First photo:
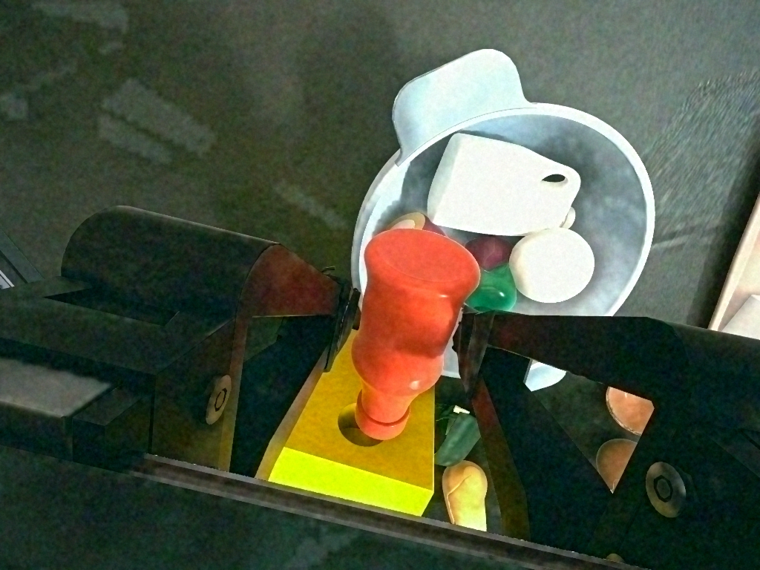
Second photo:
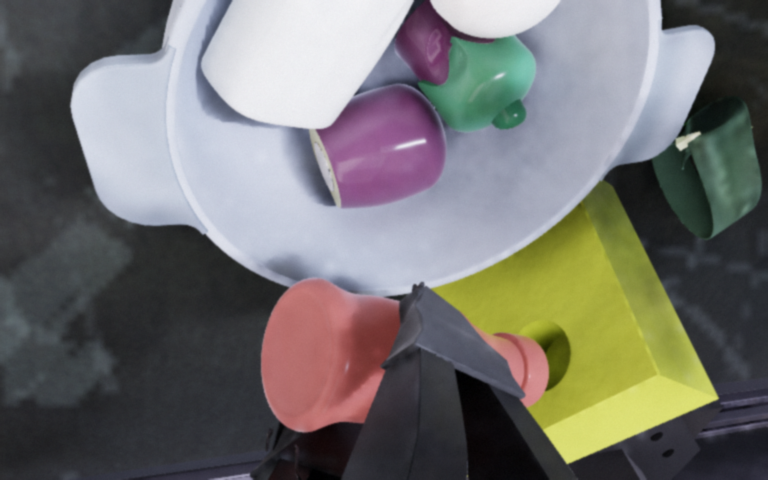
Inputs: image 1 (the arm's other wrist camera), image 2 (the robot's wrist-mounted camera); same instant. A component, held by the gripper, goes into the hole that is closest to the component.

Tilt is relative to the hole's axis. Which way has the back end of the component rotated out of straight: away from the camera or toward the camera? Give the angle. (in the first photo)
Toward the camera, 8°

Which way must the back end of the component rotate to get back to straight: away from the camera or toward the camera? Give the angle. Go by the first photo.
Away from the camera, 8°

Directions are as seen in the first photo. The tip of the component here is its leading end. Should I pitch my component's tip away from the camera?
No.

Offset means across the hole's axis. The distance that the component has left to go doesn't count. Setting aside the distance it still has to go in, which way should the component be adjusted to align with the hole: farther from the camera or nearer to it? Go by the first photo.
Farther

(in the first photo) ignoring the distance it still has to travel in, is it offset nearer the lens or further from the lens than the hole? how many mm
nearer the lens, 11.5 mm

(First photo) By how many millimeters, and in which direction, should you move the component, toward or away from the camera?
11.5 mm away from the camera

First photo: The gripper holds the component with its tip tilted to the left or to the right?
The tip is tilted to the right.

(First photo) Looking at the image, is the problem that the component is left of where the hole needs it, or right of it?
It's right of it.
